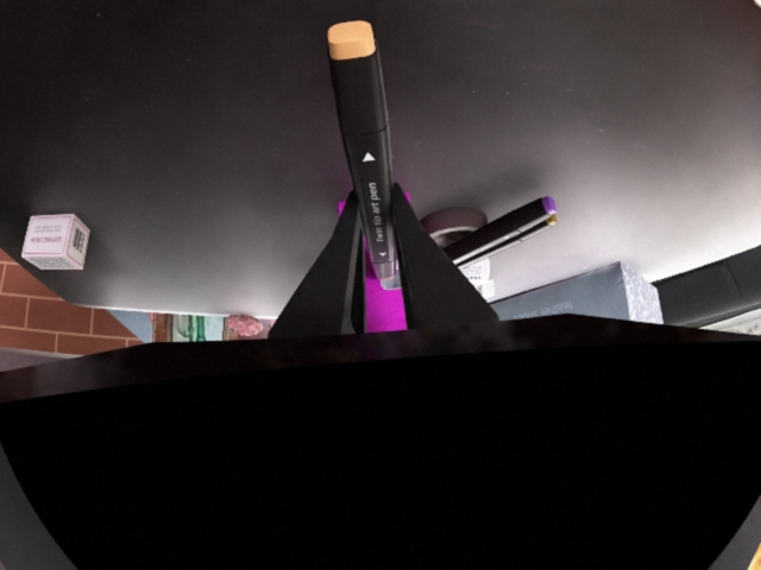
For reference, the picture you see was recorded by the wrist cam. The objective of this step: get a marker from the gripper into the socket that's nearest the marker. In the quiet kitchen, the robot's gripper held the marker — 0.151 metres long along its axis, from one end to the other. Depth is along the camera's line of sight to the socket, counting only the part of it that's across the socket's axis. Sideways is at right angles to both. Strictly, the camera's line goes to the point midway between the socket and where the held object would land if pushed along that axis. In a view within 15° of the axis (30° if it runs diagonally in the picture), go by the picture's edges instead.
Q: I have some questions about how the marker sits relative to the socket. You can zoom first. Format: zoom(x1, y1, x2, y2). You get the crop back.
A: zoom(340, 200, 460, 320)
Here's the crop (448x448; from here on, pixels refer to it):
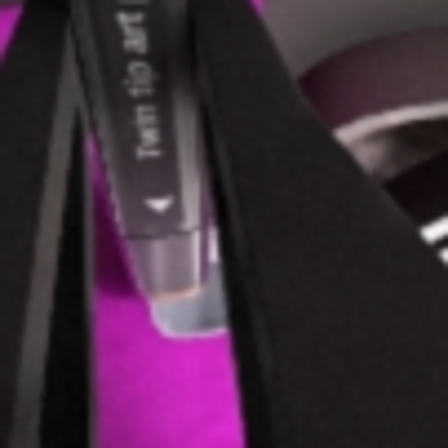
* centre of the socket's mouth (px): (202, 281)
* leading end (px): (170, 270)
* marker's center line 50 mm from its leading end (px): (148, 119)
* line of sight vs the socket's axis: 17°
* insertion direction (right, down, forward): [0.14, 0.24, 0.96]
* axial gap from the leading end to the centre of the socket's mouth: 2.5 mm
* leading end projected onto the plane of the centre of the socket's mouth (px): (172, 274)

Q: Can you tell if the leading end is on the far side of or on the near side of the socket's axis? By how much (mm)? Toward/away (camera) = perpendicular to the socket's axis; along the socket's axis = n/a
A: far side, 3.0 mm

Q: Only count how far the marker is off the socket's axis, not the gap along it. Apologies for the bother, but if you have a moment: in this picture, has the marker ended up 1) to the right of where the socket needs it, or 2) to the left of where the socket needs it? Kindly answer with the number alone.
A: 2

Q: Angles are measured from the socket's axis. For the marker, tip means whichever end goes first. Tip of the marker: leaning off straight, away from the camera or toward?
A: Toward

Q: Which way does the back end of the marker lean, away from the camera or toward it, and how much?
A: Away from the camera, 4 degrees.
